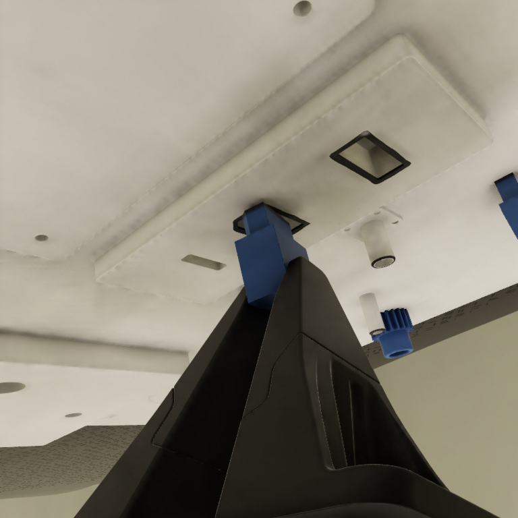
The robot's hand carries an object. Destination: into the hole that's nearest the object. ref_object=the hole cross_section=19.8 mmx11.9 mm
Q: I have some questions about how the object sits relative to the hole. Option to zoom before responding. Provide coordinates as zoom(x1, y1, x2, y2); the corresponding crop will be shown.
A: zoom(190, 160, 330, 300)
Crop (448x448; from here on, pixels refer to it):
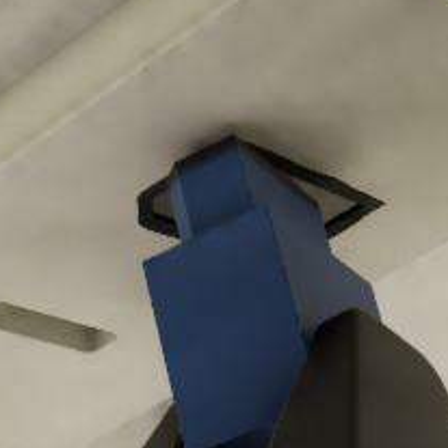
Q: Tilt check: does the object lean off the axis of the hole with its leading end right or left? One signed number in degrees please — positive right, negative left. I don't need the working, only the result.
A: -1.4
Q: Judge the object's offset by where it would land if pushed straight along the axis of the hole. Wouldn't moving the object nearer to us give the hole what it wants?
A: No
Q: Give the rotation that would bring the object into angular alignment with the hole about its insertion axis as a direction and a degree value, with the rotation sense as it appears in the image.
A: anticlockwise 13.7 deg
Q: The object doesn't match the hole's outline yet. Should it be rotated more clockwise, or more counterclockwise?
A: It should be rotated more counterclockwise.
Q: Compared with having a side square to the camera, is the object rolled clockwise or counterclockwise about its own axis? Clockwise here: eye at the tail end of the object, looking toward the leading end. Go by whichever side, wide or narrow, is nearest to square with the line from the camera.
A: counterclockwise
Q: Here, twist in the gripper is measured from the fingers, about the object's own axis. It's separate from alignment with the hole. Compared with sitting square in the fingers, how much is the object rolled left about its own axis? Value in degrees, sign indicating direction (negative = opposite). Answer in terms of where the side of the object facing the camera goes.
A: -13.1
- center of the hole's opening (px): [252, 208]
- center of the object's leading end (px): [239, 188]
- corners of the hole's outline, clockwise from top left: [133, 211], [228, 148], [366, 206], [273, 261]
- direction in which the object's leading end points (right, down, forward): [-0.22, -0.87, 0.44]
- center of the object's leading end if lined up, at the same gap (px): [256, 227]
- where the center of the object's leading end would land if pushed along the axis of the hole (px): [234, 169]
